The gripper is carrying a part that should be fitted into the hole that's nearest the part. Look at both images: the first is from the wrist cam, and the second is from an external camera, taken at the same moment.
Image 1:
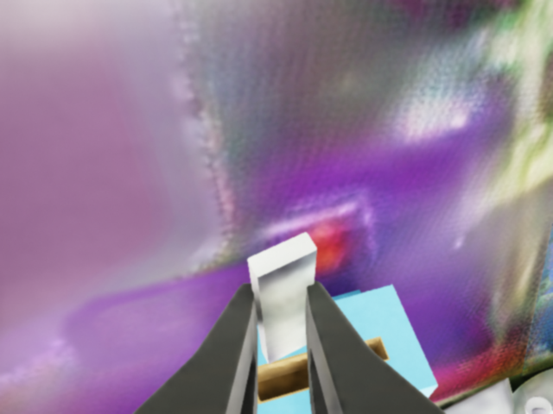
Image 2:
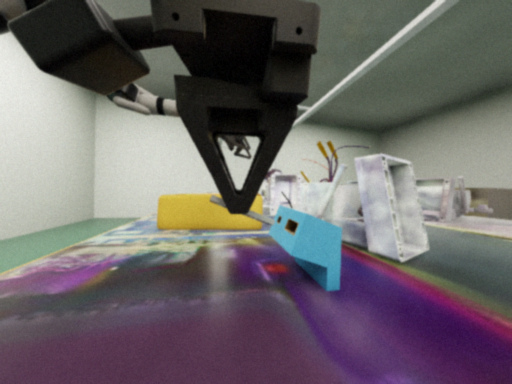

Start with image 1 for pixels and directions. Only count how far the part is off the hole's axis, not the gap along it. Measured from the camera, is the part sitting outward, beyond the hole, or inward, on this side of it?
Outward
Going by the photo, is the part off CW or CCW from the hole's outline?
It's off 11° CCW.
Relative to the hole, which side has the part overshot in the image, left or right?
Right
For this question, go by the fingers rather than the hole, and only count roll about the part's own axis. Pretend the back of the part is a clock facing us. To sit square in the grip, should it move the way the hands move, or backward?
It should move the way the hands move, 26°.
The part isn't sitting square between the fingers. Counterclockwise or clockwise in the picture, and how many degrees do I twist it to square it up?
Clockwise, 26°
